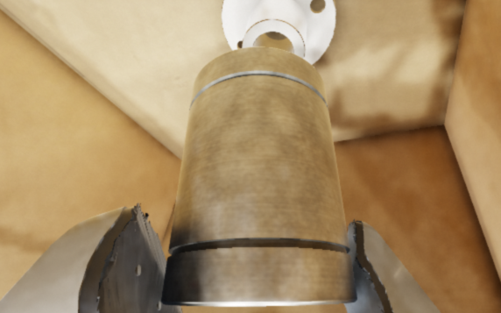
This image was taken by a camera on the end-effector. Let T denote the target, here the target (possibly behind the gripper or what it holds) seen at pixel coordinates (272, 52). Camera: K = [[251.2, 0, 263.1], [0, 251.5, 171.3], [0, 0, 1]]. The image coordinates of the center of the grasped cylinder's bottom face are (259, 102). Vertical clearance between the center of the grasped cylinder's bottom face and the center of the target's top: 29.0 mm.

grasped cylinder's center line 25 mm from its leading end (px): (259, 158)
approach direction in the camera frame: [0.12, -0.84, 0.52]
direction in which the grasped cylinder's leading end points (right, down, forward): [-0.01, -0.90, 0.43]
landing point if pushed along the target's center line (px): (267, 58)
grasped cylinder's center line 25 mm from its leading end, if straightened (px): (249, 153)
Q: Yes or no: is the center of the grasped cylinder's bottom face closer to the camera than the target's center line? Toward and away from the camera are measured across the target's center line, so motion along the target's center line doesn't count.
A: no
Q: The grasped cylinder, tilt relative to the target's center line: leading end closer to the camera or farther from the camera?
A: closer
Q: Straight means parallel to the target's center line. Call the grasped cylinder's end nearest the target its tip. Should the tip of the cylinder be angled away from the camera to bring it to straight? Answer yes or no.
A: yes
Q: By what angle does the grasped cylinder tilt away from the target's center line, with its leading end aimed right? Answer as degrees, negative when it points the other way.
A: -8.4
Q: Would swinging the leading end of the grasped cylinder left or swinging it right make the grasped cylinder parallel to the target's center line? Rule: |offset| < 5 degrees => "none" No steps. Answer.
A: right
